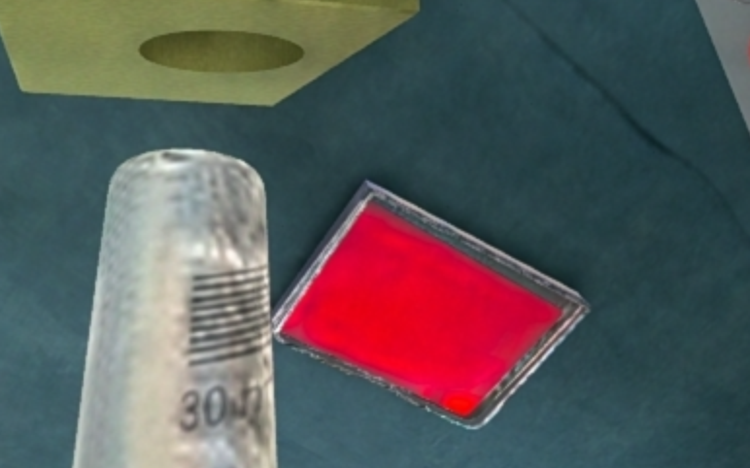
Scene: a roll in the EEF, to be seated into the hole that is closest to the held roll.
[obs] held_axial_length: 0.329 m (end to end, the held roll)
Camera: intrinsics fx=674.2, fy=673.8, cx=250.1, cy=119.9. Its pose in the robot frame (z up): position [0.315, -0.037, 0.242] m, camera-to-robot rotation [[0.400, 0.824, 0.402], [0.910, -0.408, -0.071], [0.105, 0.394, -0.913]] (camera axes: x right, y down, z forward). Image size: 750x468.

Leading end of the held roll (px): (187, 182)
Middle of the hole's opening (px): (221, 54)
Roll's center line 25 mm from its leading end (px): (183, 288)
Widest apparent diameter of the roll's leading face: 151 px
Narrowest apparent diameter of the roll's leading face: 67 px
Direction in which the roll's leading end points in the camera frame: [-0.01, -0.85, 0.53]
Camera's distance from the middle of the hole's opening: 15.6 cm
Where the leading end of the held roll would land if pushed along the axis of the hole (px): (190, 59)
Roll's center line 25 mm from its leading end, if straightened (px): (185, 293)

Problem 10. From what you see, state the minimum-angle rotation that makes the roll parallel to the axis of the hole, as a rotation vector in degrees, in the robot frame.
[10, 20, 2]

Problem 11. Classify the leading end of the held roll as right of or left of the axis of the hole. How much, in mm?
7.2 mm left

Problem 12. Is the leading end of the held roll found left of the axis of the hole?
Yes

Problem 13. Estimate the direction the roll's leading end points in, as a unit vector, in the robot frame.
[-0.49, 0.30, -0.82]

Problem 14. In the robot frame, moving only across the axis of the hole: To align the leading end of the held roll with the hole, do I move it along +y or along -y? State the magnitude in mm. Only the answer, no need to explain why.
7.6 mm +y

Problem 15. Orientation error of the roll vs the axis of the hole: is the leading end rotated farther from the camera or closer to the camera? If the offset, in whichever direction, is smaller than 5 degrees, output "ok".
Farther

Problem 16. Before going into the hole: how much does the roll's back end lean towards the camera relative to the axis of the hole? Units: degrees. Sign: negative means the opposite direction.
23

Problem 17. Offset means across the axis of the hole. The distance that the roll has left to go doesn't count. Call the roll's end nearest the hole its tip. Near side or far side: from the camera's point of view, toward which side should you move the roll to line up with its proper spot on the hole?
Near side

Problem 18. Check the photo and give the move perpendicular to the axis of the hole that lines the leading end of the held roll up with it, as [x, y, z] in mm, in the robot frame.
[0.2, 7.6, 5.4]
